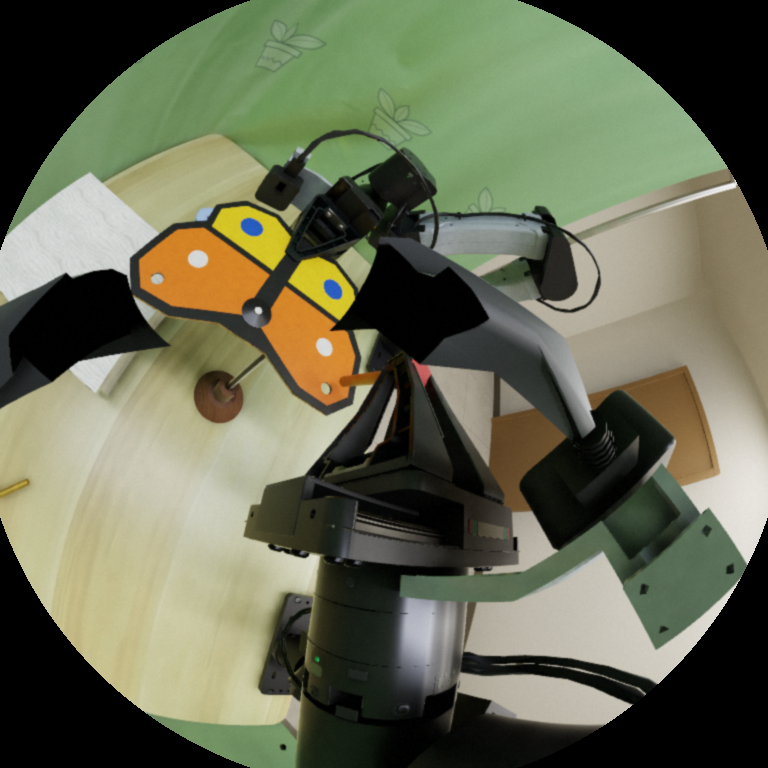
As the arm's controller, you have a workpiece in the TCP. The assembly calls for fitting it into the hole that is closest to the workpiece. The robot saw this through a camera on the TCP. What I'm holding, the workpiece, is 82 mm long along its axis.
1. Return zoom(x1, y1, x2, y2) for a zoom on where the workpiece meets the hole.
zoom(280, 340, 380, 440)
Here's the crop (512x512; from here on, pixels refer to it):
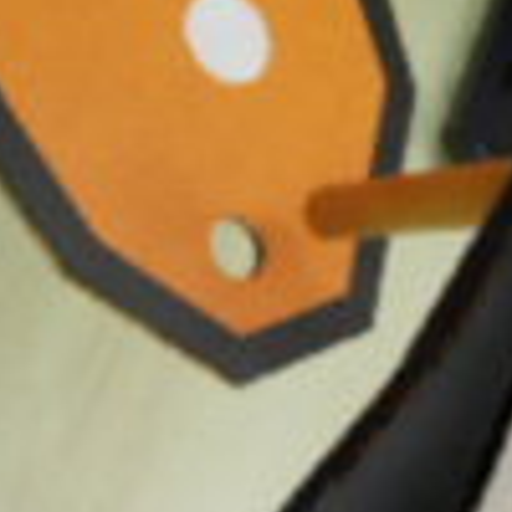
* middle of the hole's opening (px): [238, 247]
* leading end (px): [323, 213]
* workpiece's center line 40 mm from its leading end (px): [477, 196]
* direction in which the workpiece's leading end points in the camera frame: [-0.60, 0.05, 0.80]
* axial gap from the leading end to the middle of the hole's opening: 16.4 mm
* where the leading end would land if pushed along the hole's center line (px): [259, 240]
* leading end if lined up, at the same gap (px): [301, 220]

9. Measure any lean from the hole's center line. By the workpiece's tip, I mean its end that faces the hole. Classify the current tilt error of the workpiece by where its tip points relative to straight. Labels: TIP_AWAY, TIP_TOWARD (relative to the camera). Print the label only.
TIP_AWAY

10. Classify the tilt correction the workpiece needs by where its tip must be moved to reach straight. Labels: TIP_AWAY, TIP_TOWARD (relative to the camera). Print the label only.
TIP_TOWARD

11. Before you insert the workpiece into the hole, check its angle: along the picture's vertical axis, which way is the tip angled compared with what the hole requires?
Up

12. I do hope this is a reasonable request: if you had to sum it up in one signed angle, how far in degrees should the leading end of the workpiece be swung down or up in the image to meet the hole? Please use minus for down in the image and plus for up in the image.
-8°

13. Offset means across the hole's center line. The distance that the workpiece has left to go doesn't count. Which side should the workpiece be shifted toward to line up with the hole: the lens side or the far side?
the lens side

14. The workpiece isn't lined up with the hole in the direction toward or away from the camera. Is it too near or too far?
Too far
